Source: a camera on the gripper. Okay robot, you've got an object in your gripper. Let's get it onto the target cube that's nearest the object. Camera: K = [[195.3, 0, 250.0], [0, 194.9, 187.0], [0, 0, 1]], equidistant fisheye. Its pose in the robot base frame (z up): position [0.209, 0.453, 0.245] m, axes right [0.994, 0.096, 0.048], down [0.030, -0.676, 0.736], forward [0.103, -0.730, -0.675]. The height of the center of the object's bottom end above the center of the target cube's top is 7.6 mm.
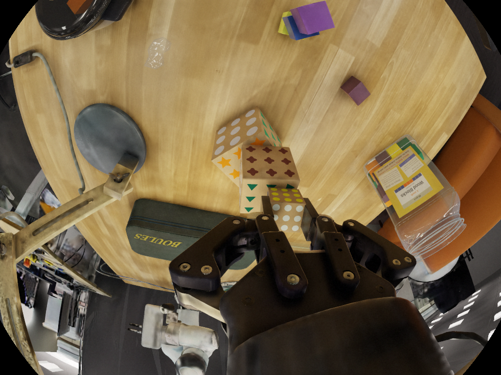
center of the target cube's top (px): (267, 198)
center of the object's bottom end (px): (281, 201)
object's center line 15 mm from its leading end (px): (283, 209)
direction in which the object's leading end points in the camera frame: [0.01, -0.39, 0.92]
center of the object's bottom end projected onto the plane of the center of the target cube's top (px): (280, 195)
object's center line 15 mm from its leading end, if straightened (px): (283, 214)

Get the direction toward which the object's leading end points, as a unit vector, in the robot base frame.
[0.09, -0.40, -0.91]

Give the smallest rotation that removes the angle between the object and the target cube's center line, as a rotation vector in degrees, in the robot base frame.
[24, 5, 0]

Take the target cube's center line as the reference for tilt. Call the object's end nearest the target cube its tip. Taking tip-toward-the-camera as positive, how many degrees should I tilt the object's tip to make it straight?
24 degrees

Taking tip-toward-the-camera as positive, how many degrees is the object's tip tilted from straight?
-24 degrees

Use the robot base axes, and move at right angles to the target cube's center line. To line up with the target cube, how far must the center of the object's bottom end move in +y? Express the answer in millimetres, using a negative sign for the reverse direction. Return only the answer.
-5.1

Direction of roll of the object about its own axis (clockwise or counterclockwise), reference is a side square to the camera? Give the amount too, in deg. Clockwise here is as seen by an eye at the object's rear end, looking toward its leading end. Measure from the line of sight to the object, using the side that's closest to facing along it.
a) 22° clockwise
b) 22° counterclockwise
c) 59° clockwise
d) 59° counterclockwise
a
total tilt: 24°
